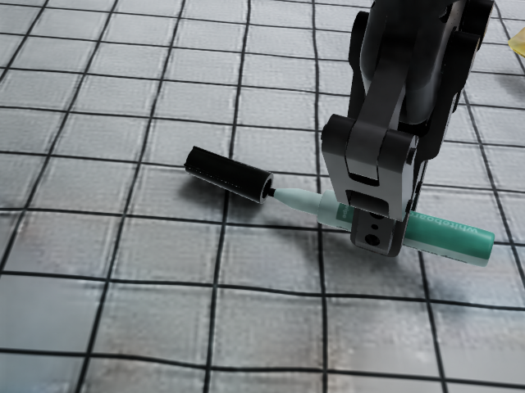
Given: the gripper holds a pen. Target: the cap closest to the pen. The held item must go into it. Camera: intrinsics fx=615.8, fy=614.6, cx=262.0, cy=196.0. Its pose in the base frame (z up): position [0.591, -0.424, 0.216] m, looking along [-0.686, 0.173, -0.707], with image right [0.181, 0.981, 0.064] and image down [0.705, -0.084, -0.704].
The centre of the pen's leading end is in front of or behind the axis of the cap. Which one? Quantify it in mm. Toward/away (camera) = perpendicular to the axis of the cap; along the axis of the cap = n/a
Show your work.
Leading end at (269, 191), cap at (266, 188)
Gap along the axis ≈ 2.2 mm
Pushed straight in, it lands at (265, 190)
Its miss has a component of 0.8 px toward the viewer
Scale that way ≈ 0.55 px/mm
Offset = 0.8 / 0.55 = 1.5 mm
=> 1.5 mm in front
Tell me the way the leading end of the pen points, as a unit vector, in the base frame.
[-0.57, -0.81, -0.13]
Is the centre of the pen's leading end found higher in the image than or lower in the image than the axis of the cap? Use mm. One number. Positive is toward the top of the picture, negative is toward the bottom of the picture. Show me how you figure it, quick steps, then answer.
Leading end at (269, 191), cap at (266, 188)
Gap along the axis ≈ 2.2 mm
Pushed straight in, it lands at (265, 190)
Its miss has a component of 2.1 px toward the bottom of the picture
Scale that way ≈ 2.08 px/mm
Offset = 2.1 / 2.08 = 1.0 mm
=> -1.0
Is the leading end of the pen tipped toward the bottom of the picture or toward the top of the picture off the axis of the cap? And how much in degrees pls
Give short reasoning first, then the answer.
Leading end at (269, 191)
50 mm back along its center line: (371, 218)
If it were straight, that would be at (368, 229)
The difference has a component of 10.9 px toward the top of the picture
At about 2.21 px/mm, that's 10.9 / 2.21 = 4.9 mm
Its rear end leans asin(4.9 / 50) = 6° that way, so its leading end points toward the bottom of the picture
=> 6 degrees down
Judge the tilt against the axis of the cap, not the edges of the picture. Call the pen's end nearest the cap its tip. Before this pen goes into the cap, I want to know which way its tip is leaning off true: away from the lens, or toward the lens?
Away from the lens
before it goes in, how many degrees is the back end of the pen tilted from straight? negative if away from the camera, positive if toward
+5°
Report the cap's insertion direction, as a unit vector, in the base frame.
[-0.59, -0.81, 0.00]
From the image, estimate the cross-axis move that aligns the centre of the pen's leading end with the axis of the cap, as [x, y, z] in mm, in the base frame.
[-1.4, 1.0, -0.3]
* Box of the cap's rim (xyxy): [262, 178, 271, 198]
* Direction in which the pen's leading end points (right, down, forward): [-0.91, -0.25, 0.34]
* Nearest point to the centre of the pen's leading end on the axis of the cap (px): (271, 190)
